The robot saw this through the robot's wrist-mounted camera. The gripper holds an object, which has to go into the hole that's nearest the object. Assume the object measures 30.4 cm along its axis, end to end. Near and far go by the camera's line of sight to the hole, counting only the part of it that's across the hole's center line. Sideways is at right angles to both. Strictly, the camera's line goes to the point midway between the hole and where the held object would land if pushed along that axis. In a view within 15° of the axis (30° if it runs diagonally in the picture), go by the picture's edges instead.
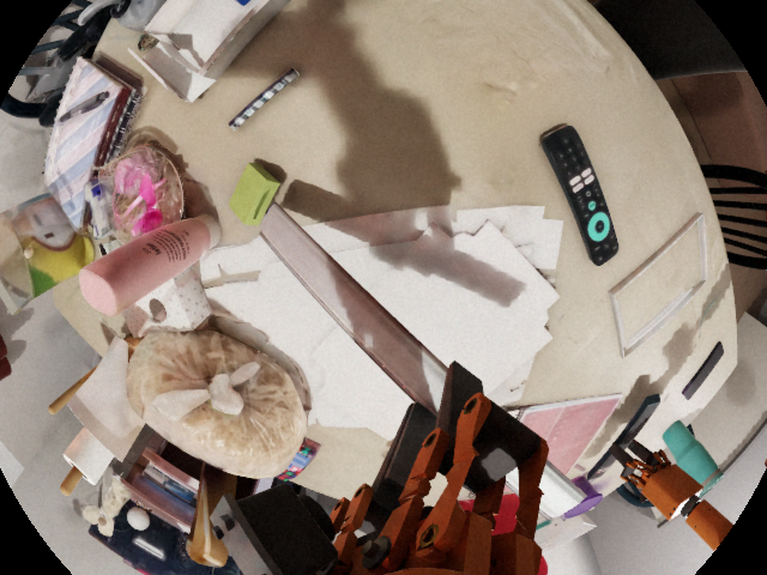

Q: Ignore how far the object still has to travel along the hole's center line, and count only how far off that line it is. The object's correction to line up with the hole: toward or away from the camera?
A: Away
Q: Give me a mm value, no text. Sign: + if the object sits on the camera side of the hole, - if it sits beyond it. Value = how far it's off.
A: 11.2
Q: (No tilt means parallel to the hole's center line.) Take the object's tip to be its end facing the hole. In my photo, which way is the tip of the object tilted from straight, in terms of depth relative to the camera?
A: Away from the camera
